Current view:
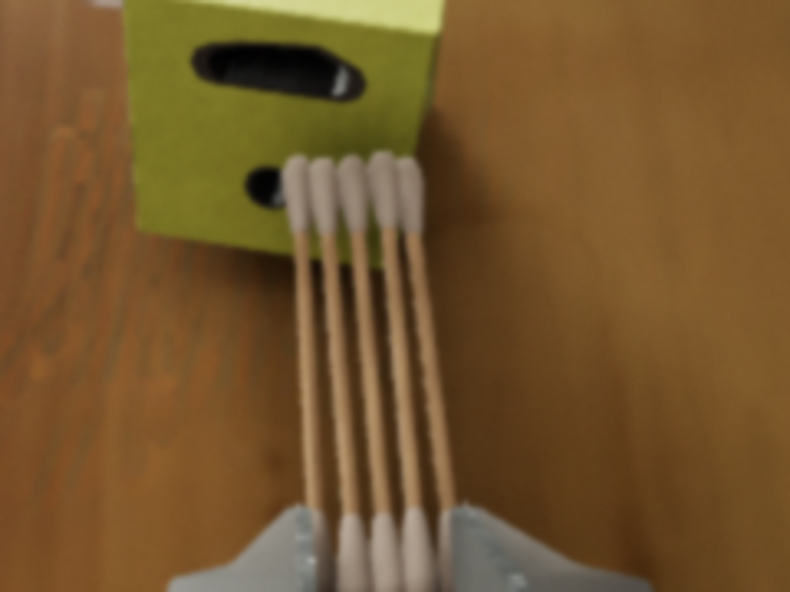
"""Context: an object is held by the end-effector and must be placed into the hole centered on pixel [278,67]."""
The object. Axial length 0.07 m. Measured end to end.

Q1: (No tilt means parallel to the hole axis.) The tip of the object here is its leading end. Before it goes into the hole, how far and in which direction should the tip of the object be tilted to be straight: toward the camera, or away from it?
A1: 12° away from the camera

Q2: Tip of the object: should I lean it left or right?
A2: Right.

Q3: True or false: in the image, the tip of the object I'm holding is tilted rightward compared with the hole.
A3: False

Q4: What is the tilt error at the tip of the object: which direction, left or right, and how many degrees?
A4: Left, 14°

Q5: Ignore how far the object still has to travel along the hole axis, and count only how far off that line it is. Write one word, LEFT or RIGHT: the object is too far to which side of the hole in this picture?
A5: RIGHT

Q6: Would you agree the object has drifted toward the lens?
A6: No

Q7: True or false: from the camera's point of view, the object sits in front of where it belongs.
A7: False

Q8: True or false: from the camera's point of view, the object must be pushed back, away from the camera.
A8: False
